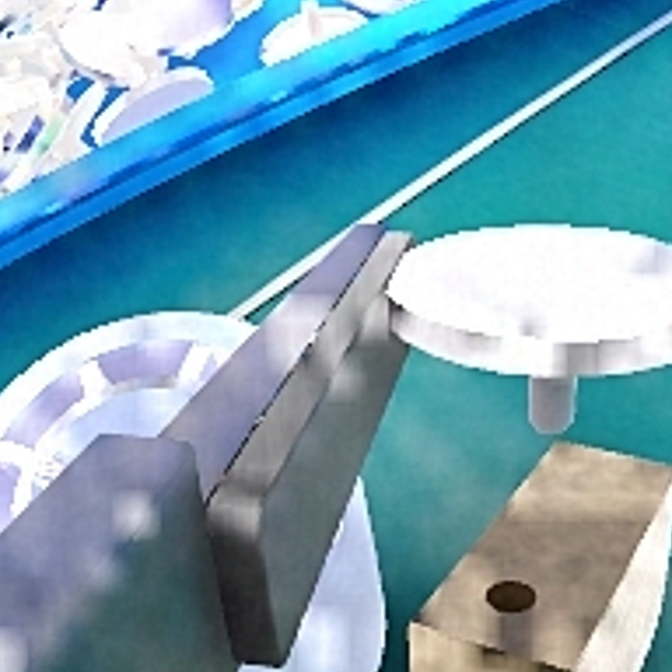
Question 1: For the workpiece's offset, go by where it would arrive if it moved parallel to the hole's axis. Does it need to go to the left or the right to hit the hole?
left

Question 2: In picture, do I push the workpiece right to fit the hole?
No

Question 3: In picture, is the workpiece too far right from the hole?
Yes
